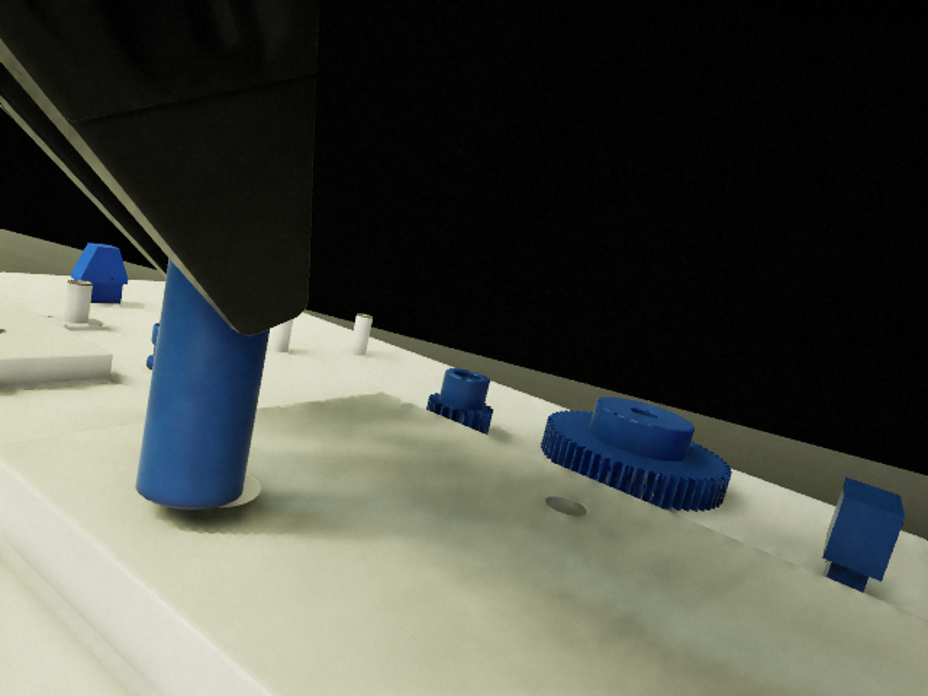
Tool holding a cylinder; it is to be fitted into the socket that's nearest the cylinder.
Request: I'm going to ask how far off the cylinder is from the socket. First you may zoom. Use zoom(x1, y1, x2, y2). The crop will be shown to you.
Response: zoom(0, 230, 350, 580)
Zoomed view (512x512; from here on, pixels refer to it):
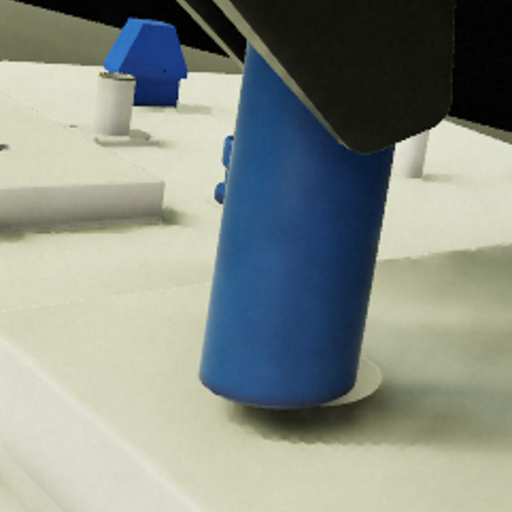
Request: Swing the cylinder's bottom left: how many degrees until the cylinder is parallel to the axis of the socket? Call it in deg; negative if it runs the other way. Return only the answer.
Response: -0.5
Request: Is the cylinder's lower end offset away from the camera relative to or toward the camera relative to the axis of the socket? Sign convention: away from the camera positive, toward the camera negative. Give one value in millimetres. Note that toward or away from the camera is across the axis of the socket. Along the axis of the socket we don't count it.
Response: -8.8
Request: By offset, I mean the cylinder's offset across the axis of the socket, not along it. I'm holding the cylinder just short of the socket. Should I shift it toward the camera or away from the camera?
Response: I should shift it away from the camera.
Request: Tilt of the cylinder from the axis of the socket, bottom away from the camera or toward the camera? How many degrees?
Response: 3.5° toward
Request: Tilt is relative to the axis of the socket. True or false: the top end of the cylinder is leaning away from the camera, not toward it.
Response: True
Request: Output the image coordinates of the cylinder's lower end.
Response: [278, 380]
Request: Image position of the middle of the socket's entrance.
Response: [308, 372]
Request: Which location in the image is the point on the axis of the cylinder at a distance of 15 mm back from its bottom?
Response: [299, 249]
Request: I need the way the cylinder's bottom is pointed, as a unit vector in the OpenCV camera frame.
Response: [-0.20, 0.97, 0.12]
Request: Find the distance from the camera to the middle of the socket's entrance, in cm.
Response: 12.3 cm
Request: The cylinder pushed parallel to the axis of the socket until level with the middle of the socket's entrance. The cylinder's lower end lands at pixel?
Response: [275, 405]
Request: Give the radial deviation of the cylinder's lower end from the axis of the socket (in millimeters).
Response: 9.3
